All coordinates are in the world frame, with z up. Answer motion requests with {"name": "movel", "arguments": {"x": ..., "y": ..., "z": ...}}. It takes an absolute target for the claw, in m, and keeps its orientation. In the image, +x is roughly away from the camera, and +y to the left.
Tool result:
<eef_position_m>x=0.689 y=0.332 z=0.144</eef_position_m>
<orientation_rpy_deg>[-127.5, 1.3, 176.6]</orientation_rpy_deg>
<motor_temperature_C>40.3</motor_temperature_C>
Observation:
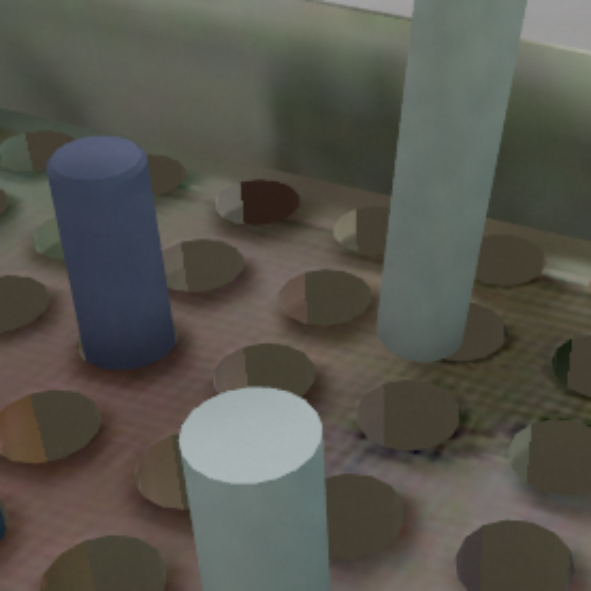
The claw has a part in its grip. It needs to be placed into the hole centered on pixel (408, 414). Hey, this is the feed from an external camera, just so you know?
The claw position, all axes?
x=0.689 y=0.332 z=0.144
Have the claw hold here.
{"name": "movel", "arguments": {"x": 0.689, "y": 0.332, "z": 0.144}}
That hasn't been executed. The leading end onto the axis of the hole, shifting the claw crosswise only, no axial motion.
{"name": "movel", "arguments": {"x": 0.679, "y": 0.332, "z": 0.144}}
